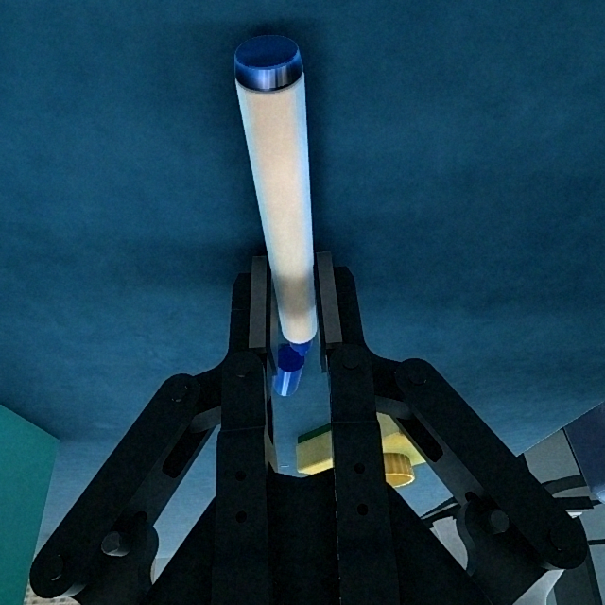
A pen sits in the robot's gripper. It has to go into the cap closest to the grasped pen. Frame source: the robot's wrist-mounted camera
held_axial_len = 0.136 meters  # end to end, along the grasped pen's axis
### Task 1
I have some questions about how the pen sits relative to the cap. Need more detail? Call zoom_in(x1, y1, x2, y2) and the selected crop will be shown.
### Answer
zoom_in(260, 280, 360, 380)
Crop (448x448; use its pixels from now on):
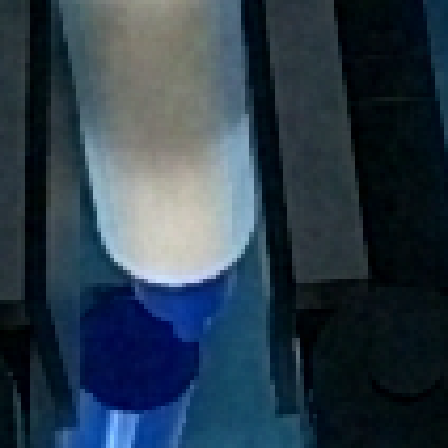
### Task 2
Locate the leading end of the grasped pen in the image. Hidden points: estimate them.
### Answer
(189, 324)
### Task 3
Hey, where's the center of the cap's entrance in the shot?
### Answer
(134, 352)
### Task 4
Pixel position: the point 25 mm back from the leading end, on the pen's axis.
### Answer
(175, 203)
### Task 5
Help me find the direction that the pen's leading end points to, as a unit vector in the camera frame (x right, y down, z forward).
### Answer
[0.05, 0.55, 0.83]
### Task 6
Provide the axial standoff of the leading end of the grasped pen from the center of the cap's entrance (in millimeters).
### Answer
6.5 mm
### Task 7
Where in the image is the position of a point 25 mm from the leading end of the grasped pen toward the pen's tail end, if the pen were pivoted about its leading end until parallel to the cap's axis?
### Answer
(216, 197)
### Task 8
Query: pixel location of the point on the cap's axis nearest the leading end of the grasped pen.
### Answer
(138, 323)
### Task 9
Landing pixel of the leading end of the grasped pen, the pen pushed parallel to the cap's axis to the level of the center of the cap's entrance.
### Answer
(183, 353)
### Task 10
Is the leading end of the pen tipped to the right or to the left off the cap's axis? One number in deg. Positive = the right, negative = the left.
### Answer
9
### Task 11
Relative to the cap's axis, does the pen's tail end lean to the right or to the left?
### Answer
left
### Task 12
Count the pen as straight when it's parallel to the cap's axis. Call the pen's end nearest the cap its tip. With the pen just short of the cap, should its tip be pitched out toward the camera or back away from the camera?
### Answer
Out toward the camera
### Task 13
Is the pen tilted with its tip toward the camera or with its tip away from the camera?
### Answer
It's tilted 3° with its tip away from the camera.
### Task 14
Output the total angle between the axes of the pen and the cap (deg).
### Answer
9°
